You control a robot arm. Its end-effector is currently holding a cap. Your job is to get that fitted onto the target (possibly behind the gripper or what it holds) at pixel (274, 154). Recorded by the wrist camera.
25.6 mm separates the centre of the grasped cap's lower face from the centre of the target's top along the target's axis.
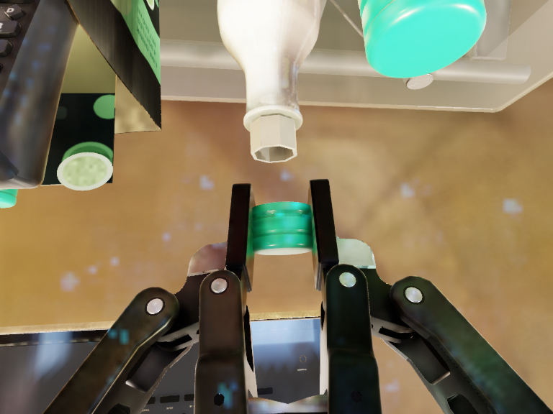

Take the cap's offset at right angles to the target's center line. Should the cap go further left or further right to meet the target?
left

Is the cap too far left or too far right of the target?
right

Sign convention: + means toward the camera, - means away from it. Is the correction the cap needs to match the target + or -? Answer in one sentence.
The correction is -.
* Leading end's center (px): [281, 209]
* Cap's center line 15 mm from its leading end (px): [283, 247]
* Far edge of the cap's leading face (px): [281, 217]
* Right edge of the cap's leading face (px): [313, 208]
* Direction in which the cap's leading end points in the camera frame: [-0.04, -0.97, 0.26]
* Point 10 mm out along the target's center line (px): [274, 176]
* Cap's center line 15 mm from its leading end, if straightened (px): [283, 247]
